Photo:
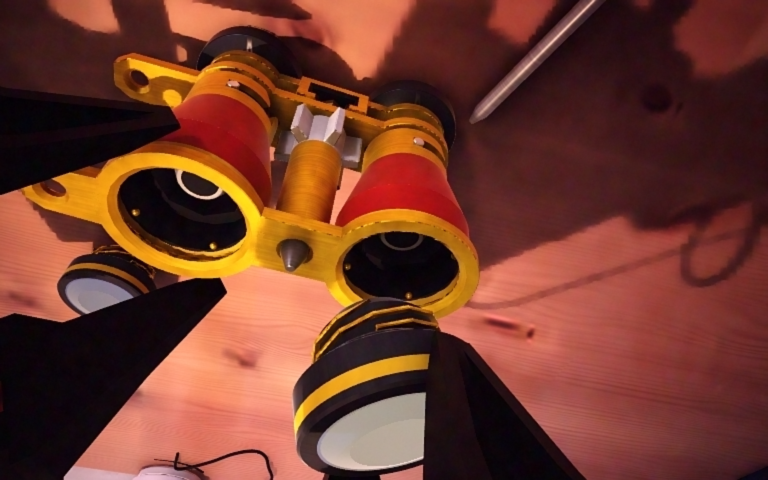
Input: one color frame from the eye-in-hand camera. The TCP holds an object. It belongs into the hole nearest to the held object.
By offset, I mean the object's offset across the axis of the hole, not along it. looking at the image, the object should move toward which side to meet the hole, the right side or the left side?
the right side
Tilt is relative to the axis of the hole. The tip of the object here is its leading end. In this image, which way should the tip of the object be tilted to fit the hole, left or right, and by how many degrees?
Right, 15 degrees
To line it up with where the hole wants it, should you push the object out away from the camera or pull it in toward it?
Push out
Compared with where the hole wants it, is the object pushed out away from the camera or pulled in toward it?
Pulled in
